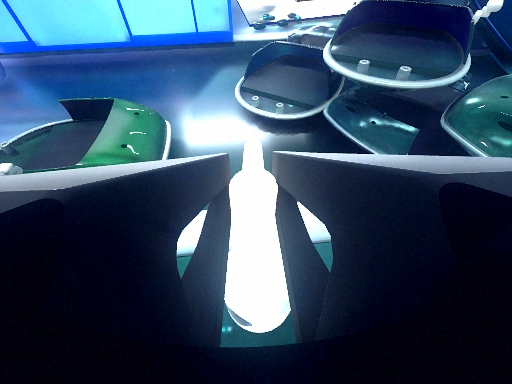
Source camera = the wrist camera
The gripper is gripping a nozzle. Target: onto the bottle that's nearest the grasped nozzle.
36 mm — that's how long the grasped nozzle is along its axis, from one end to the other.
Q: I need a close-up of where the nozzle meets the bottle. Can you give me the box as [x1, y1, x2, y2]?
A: [170, 120, 370, 320]
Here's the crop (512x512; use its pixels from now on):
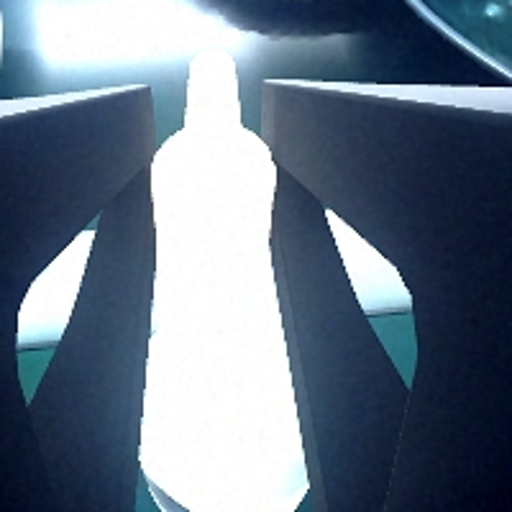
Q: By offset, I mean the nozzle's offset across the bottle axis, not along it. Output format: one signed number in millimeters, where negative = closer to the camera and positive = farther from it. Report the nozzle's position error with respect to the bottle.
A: 3.6
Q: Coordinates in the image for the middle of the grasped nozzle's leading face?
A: (213, 246)
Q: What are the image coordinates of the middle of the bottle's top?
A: (234, 341)
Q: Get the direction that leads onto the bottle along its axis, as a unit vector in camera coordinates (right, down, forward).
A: [0.01, 0.63, 0.77]
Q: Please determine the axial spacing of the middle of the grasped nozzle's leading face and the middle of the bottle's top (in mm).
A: 25.5
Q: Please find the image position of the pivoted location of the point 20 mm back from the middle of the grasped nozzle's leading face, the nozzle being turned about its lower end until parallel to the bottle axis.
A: (211, 160)
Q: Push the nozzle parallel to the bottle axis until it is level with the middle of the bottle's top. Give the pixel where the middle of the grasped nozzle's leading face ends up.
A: (216, 322)
